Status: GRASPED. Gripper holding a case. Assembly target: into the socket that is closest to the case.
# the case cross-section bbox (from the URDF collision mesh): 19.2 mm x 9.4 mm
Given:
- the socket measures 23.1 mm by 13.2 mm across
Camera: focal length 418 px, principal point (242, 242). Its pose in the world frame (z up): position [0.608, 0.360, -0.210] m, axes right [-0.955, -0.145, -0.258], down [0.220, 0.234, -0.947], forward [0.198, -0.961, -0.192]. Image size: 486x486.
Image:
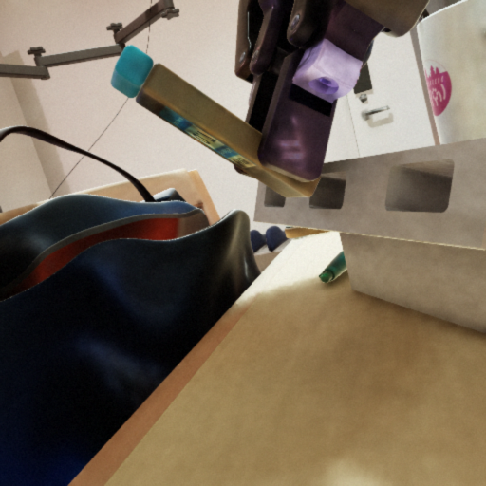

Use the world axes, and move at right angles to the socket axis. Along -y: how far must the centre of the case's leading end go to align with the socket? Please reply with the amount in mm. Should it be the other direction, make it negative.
-3
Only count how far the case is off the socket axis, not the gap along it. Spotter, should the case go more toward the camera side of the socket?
Yes
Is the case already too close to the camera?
No
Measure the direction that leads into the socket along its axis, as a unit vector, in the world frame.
[-0.79, -0.46, -0.40]
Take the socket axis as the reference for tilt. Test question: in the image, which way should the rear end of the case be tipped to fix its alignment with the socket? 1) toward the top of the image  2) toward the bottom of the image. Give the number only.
2
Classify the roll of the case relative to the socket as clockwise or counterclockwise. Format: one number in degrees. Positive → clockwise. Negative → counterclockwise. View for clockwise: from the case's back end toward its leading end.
-0.9
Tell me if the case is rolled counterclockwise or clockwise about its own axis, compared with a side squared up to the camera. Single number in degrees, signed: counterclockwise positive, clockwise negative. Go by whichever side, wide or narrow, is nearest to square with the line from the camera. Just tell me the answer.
17.9
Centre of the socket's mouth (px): (326, 190)
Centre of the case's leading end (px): (304, 187)
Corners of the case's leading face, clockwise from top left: (296, 178), (324, 174), (312, 198), (286, 199)
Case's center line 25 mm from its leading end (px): (249, 151)
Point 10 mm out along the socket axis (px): (302, 186)
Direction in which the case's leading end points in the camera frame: [0.81, 0.45, 0.37]
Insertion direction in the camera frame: [0.93, 0.10, 0.36]
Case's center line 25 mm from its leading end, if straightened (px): (240, 177)
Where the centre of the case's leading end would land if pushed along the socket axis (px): (321, 190)
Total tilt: 21.6 deg
